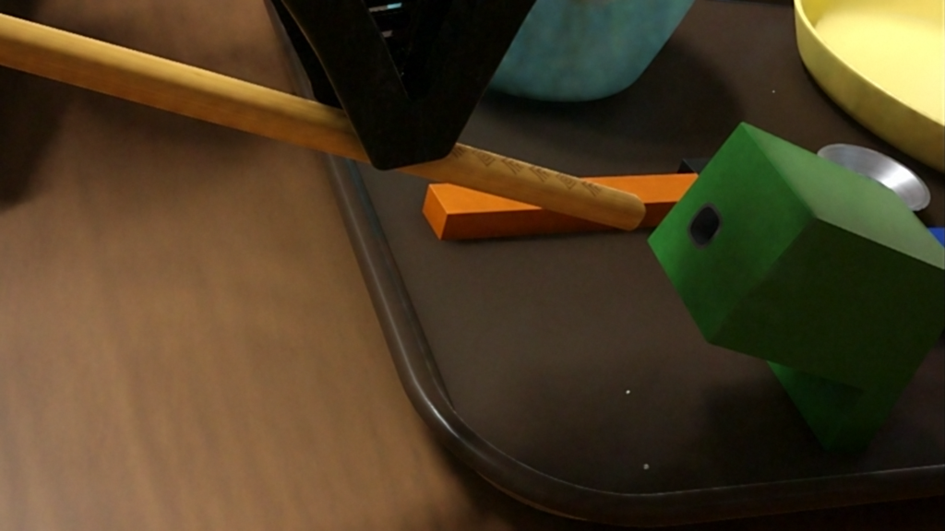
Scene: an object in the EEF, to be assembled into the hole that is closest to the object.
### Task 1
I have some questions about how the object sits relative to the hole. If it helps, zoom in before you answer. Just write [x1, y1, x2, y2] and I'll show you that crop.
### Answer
[470, 120, 750, 400]
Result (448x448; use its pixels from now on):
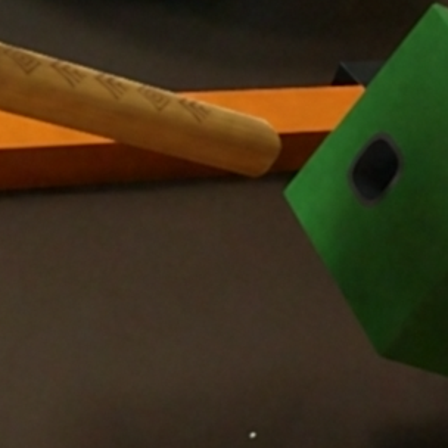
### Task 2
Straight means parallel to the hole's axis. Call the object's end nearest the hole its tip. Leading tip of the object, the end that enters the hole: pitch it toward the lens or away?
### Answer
Toward the lens
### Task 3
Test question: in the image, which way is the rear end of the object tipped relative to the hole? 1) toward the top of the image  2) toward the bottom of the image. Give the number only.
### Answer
2
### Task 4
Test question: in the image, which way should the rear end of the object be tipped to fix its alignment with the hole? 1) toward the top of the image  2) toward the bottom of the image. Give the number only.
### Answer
1
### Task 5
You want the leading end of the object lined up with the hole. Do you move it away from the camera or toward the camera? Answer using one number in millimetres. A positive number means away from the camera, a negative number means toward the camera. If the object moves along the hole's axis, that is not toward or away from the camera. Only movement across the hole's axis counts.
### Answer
-1
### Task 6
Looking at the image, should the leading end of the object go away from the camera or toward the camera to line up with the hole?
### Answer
toward
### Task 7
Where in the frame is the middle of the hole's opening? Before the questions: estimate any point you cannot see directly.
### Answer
(375, 169)
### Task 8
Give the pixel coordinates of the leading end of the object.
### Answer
(263, 149)
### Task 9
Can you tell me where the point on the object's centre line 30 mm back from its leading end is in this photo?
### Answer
(91, 102)
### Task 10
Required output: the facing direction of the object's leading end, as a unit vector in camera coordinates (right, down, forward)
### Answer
[0.79, 0.17, 0.59]
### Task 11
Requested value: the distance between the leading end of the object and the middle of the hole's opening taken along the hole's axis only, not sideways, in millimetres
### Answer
18 mm
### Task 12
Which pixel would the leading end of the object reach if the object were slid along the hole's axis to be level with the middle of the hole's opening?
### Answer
(362, 185)
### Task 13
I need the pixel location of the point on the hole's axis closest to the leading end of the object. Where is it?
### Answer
(276, 132)
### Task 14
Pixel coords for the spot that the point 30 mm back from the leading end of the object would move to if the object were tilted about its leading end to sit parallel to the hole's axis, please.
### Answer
(81, 83)
